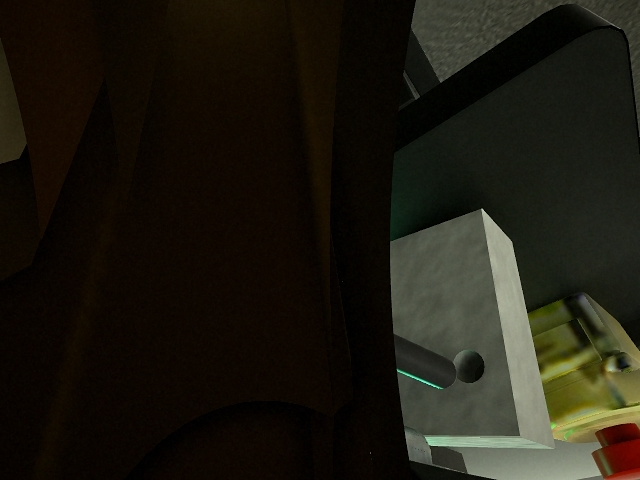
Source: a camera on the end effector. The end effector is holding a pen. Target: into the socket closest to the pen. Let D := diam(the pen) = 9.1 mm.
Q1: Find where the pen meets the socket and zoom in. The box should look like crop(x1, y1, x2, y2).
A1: crop(380, 320, 520, 460)
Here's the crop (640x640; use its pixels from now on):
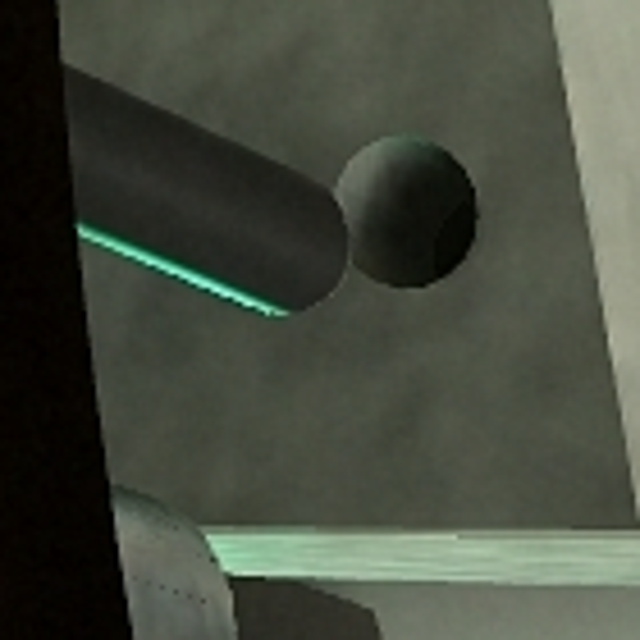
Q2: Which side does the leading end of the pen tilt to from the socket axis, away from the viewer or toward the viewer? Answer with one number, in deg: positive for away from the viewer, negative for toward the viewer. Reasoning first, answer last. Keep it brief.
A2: If it were straight, the pen would be seen about 29° from end-on
It's seen about 42° from end-on
Its tail end leans 42 - 29 = 13° away from the viewer, so its leading end points toward the viewer
Final answer: -13
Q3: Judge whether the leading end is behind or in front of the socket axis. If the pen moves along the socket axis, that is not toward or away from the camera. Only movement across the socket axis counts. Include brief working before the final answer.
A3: Leading end at (308, 252), socket at (403, 210)
Gap along the axis ≈ 15.0 mm
Pushed straight in, it lands at (409, 298)
Its miss has a component of 38.8 px toward the viewer
Scale that way ≈ 13.77 px/mm
Offset = 38.8 / 13.77 = 2.8 mm
Final answer: in front
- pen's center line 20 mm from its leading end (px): (92, 158)
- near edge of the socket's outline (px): (472, 243)
